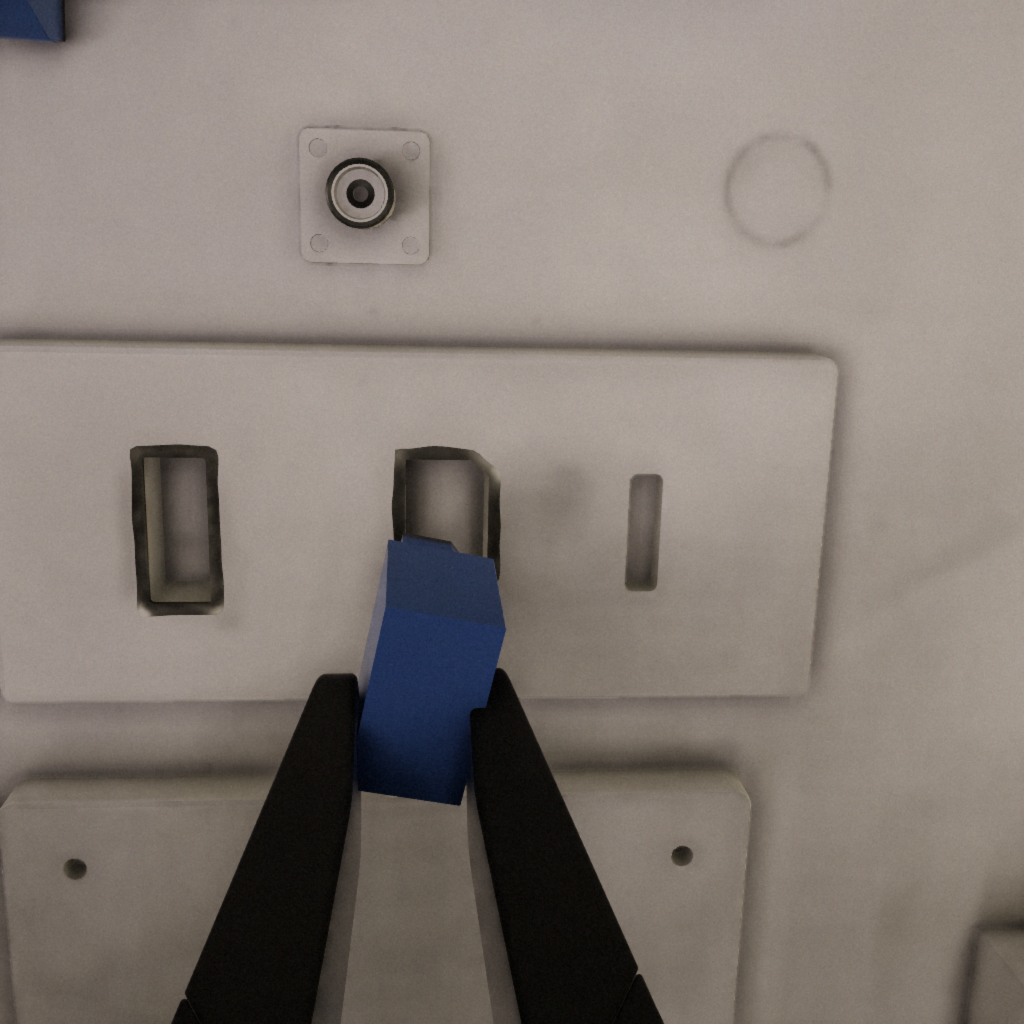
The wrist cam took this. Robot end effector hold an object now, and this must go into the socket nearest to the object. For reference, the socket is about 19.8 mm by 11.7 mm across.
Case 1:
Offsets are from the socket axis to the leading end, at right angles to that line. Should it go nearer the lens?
Yes

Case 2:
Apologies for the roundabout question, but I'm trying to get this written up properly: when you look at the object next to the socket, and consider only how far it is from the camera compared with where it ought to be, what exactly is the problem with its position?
It's too far from the camera

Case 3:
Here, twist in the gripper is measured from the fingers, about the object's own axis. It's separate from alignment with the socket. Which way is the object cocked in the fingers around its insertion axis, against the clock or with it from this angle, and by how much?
With the clock, 12°

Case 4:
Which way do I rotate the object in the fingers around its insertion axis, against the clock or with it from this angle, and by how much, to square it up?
Against the clock, 12°

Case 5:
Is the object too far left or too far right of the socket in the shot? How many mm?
Left, 3.9 mm

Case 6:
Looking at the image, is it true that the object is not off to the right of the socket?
Yes

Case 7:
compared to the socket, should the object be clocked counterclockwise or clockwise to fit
counterclockwise

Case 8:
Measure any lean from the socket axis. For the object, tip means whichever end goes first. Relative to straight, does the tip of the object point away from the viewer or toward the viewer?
toward

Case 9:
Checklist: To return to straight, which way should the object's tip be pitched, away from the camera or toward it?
The tip should be pitched 7° away from the camera.
